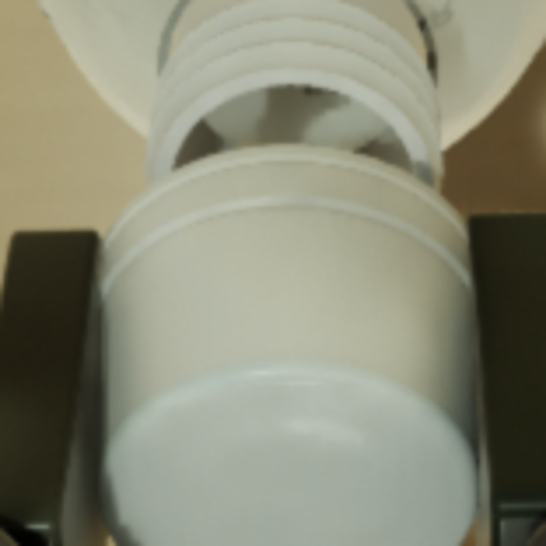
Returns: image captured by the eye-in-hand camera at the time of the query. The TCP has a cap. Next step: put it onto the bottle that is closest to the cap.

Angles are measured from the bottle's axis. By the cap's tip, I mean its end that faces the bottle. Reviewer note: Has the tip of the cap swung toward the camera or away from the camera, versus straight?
The tip has swung 8° toward the camera.
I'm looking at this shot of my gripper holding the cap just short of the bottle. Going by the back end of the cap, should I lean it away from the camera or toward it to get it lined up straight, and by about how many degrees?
Toward the camera, 8°
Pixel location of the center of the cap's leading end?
(289,290)
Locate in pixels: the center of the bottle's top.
(293,189)
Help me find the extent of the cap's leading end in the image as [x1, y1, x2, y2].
[91, 141, 485, 424]
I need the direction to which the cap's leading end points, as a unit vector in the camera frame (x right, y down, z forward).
[-0.03, -0.68, 0.74]
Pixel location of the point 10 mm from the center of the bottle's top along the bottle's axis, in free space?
(291,253)
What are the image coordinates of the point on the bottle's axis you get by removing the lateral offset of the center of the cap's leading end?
(290,289)
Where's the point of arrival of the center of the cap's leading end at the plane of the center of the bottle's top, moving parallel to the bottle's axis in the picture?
(293,190)
